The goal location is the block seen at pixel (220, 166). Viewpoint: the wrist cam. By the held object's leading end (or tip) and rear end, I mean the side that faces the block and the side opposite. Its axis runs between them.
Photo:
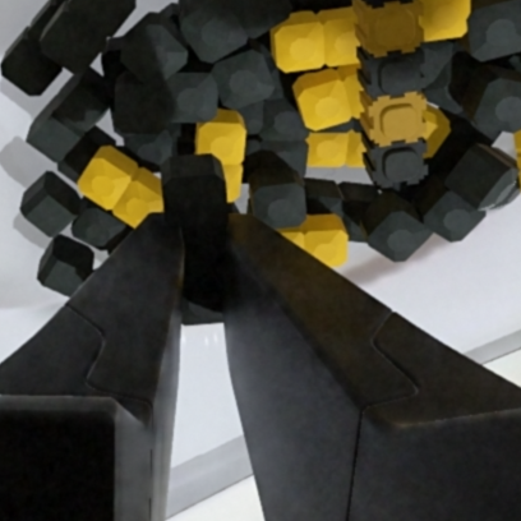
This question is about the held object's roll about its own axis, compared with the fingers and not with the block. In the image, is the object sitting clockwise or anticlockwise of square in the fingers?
anticlockwise
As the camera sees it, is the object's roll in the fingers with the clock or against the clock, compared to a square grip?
against the clock
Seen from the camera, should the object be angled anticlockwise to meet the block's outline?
No
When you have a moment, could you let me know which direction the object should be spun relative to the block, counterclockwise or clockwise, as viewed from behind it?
Clockwise
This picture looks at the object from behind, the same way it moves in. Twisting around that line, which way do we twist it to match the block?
Clockwise.
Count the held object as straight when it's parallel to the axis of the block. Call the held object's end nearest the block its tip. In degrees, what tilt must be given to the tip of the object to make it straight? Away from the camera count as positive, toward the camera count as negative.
-3°
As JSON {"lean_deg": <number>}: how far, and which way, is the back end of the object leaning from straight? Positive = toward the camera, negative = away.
{"lean_deg": 3}
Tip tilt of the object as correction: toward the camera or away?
As correction, the tip should be tilted 3° toward the camera.
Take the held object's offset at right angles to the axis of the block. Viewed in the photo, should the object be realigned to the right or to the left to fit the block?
Right
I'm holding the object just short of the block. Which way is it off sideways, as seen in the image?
Left.
